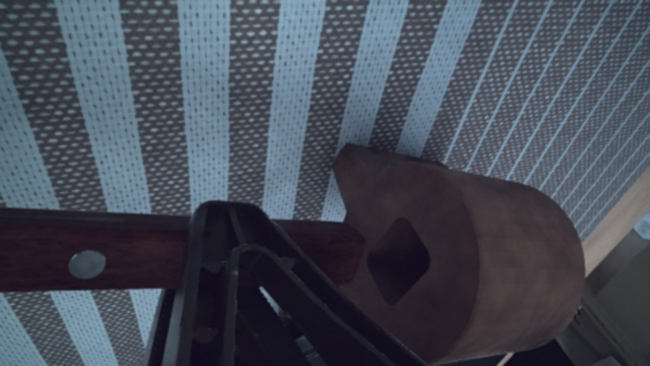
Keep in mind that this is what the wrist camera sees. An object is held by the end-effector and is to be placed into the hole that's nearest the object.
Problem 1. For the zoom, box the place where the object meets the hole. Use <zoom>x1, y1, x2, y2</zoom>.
<zoom>290, 130, 480, 320</zoom>
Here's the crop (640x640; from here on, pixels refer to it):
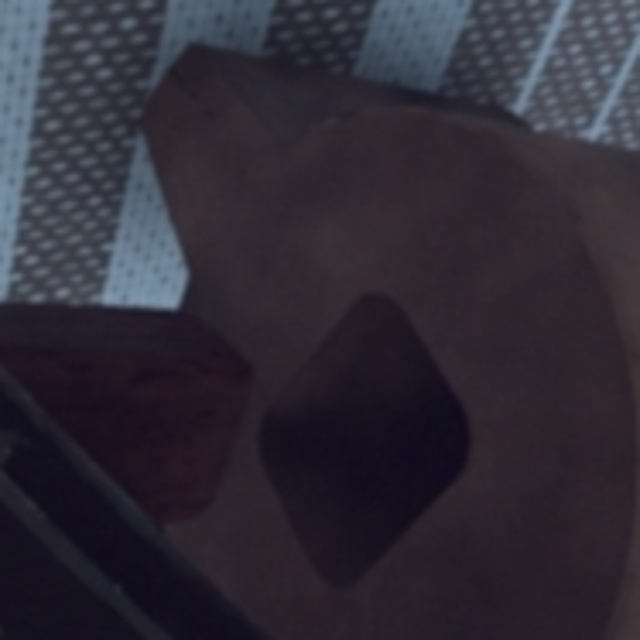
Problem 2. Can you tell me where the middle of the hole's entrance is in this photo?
(356, 439)
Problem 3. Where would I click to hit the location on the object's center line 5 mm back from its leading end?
(154, 414)
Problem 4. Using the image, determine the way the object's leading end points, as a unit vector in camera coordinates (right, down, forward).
[0.81, 0.10, 0.58]
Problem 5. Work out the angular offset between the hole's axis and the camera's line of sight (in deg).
46
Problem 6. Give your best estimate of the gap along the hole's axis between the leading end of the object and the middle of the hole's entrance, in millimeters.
9.3
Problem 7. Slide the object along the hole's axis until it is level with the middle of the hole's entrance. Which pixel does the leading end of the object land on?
(295, 418)
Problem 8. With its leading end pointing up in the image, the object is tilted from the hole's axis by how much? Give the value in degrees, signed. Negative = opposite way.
+1
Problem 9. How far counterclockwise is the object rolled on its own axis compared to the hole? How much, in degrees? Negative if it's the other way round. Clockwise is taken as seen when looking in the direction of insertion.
+21
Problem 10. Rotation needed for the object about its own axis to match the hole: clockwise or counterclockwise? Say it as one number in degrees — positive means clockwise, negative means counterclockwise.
+21
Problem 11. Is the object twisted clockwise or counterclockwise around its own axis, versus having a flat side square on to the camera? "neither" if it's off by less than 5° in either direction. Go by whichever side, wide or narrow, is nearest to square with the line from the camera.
Clockwise
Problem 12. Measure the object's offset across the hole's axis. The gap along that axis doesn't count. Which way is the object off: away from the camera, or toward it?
away
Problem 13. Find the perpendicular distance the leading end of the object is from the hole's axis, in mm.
7.1
